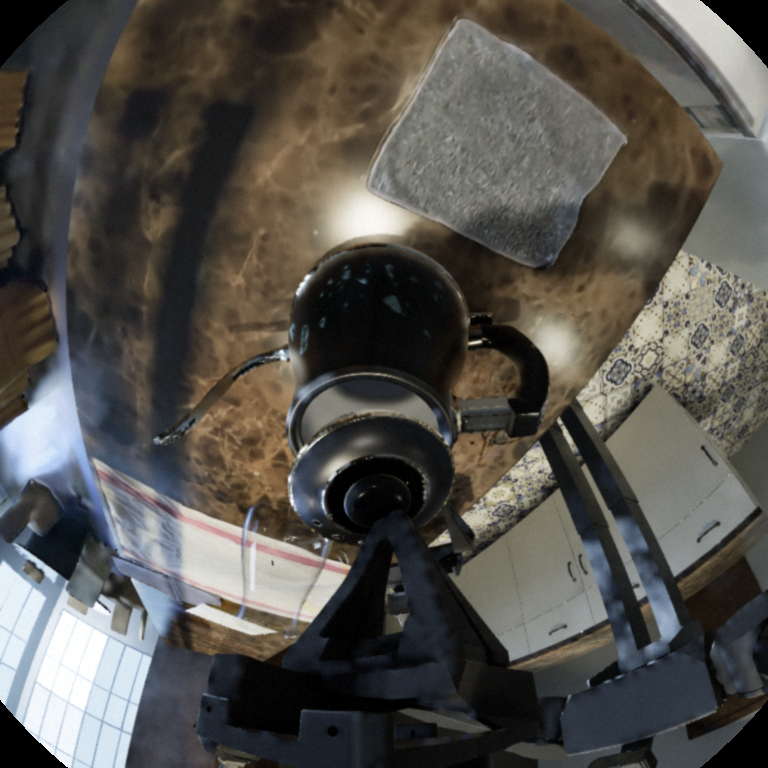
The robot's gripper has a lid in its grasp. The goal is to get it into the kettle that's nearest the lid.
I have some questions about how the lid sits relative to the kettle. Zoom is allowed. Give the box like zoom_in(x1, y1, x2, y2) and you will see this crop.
zoom_in(190, 310, 490, 610)
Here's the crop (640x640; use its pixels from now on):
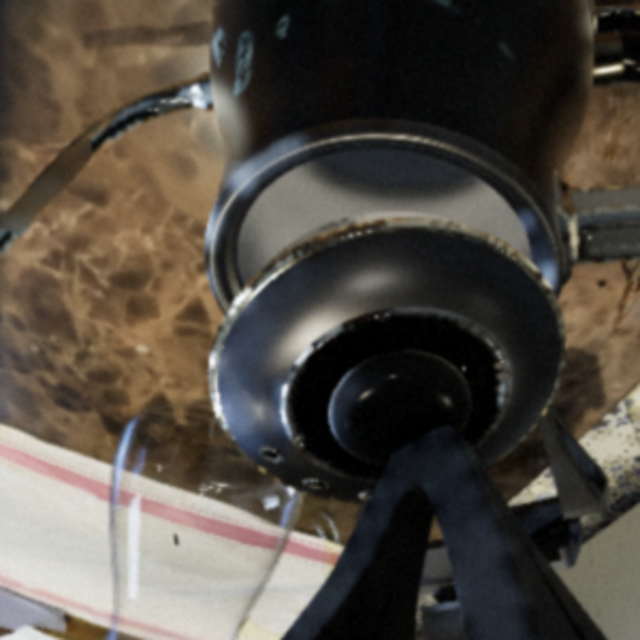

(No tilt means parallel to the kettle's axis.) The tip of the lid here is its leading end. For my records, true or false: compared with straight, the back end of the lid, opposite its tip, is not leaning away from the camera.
True

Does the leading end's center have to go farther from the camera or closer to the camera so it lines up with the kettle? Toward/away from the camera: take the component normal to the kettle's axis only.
closer

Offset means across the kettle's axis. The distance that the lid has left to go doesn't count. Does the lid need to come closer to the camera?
Yes.
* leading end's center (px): (383, 343)
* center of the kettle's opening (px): (382, 286)
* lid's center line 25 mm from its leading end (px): (401, 413)
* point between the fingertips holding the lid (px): (427, 439)
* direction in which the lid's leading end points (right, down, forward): [-0.18, -0.38, 0.91]
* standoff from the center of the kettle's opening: 17.8 mm
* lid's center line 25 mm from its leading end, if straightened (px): (377, 429)
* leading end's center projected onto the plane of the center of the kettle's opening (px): (387, 291)
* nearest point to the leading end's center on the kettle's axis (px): (377, 338)
